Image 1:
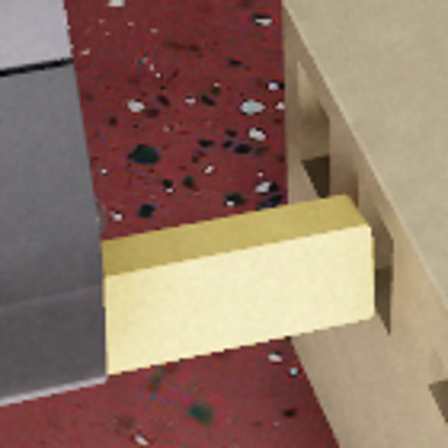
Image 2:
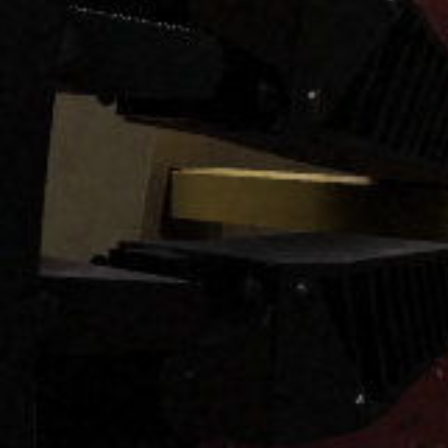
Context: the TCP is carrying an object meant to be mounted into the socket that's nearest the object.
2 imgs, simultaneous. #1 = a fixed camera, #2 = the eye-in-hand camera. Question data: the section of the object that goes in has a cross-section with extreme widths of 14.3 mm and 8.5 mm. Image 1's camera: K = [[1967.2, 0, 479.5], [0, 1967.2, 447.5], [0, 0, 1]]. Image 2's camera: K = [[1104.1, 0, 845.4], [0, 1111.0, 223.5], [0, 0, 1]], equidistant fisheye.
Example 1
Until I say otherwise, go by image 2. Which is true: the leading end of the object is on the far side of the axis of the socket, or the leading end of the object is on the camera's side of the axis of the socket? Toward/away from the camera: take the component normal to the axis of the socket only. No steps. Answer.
camera's side
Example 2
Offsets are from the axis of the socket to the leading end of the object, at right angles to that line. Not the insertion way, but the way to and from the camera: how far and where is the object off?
3.6 mm too close to the camera
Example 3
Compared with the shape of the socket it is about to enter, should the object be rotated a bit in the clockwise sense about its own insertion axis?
Yes
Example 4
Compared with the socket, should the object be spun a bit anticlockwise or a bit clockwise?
clockwise
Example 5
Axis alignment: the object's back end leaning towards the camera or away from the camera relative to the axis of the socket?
towards
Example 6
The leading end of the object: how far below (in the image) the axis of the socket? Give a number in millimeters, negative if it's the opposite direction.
-3.3
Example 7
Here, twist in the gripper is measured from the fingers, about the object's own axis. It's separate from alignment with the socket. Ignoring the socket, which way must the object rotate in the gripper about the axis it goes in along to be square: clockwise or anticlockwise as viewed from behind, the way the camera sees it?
clockwise
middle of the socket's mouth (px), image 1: (374, 257)
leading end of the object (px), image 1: (362, 255)
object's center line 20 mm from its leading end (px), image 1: (215, 285)
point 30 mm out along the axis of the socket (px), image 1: (159, 312)
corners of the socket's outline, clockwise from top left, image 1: (358, 174), (393, 240), (390, 339), (357, 273)
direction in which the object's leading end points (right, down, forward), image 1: [0.93, -0.22, 0.30]
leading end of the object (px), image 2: (194, 192)
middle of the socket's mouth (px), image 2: (194, 209)
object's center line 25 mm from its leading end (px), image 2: (291, 199)
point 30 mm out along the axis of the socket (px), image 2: (314, 217)
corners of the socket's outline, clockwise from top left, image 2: (169, 165), (228, 185), (219, 250), (158, 235)
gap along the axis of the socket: 2.8 mm
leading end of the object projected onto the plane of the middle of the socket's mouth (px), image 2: (184, 191)
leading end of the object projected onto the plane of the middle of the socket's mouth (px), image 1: (382, 250)
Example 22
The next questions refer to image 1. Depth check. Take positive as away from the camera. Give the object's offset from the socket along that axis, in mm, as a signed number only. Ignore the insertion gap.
-4.8
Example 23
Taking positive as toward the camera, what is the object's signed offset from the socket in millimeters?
+4.8 mm
